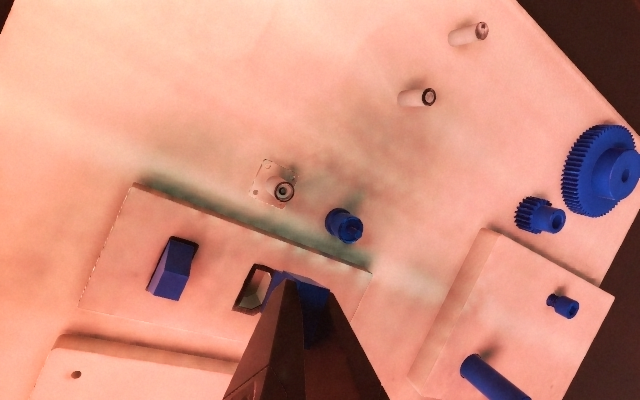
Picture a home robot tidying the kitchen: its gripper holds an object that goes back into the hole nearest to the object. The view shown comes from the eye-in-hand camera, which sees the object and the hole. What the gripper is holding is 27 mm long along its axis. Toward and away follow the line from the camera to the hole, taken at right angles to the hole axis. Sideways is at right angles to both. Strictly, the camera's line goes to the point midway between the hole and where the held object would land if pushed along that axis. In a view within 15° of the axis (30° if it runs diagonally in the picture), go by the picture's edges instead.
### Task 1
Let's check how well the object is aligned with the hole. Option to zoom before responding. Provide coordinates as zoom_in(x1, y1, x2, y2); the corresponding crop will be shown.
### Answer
zoom_in(190, 210, 350, 370)
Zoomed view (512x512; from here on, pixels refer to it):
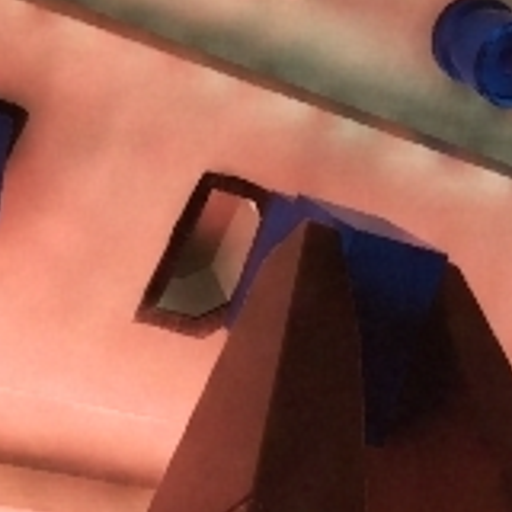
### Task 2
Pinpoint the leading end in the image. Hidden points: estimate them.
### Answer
(278, 265)
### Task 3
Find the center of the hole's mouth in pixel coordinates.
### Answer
(216, 257)
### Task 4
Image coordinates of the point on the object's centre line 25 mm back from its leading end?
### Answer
(361, 333)
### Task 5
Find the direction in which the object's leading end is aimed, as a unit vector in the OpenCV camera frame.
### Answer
[-0.46, -0.05, 0.88]
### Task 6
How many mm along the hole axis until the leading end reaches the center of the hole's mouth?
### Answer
15 mm
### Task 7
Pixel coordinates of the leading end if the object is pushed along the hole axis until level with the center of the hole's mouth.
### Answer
(247, 213)
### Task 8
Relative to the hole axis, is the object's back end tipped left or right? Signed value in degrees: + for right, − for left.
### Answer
8.6
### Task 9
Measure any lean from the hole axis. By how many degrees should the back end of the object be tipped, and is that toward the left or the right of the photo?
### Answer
8.6°, toward the left.
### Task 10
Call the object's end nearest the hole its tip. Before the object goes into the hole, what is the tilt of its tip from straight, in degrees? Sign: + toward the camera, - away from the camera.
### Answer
-7.0°
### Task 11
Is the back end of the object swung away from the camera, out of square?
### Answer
No
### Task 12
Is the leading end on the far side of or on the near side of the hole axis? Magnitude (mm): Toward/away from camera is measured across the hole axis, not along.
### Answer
Near side, 4 mm
